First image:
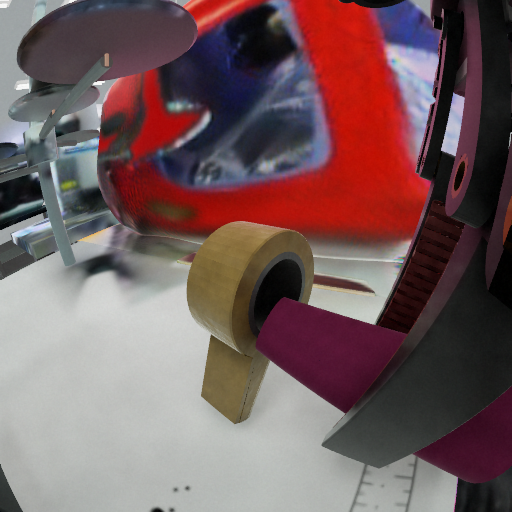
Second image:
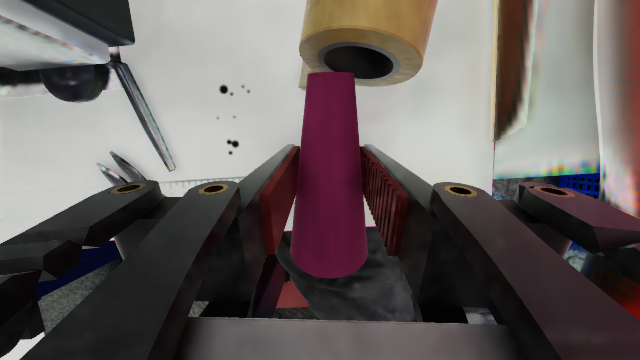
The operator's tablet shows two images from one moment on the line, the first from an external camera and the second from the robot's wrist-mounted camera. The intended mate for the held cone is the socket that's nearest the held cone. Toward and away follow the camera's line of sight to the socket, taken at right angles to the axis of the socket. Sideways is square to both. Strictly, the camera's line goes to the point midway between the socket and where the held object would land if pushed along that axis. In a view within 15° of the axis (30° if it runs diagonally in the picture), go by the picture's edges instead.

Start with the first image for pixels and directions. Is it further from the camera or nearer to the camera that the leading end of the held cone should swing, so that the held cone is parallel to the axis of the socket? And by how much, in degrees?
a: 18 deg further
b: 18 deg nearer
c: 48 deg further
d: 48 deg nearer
a
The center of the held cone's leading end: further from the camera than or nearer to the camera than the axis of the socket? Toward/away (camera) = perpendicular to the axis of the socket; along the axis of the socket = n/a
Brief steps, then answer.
The first image: leading end at (271, 323), socket at (280, 297)
The second image: leading end at (330, 74), socket at (357, 65)
Let g be the gap along the axis, d the offset away from the first image's camera, and s the offset downward in the first image
s ≈ 10.4 mm
In the first image it looks 0.5 mm out along the axis: 0.86 g + 0.52 d - 0.03 s = 0.5
In the second image it looks -11.4 mm across the axis (right is positive): 0.68 d - 0.73 s = -11.4
Solving: g = 4.3 mm, d = -5.6 mm
Final answer: nearer
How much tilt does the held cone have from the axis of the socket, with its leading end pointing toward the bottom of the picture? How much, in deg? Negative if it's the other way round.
-4
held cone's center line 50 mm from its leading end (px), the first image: (396, 383)
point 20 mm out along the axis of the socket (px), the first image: (326, 314)
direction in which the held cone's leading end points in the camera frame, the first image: [-0.84, -0.38, 0.37]
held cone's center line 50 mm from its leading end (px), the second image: (330, 174)
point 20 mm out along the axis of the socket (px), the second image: (348, 111)
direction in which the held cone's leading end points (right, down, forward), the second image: [-0.01, -0.92, -0.39]
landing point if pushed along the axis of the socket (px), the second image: (332, 64)
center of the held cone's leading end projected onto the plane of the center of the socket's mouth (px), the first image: (262, 319)
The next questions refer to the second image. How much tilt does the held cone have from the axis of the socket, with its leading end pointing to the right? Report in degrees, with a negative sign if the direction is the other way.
-10
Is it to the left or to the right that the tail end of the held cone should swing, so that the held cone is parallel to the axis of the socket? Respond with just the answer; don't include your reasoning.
left
